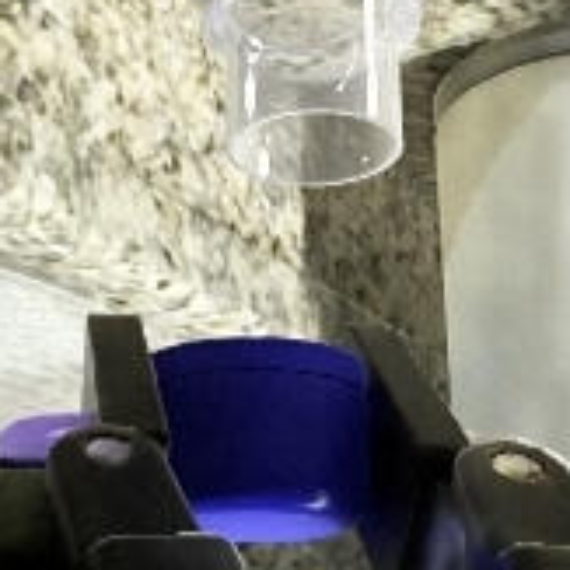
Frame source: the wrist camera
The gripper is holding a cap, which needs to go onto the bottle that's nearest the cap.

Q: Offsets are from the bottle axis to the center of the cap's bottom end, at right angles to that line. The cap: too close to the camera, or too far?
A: Too close
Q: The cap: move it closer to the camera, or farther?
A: Farther
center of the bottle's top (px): (312, 148)
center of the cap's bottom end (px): (247, 371)
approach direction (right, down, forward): [0.06, -0.92, 0.39]
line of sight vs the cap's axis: 73.6 degrees
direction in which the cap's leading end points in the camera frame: [0.03, -0.92, 0.38]
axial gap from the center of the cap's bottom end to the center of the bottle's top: 35.6 mm
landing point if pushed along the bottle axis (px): (248, 127)
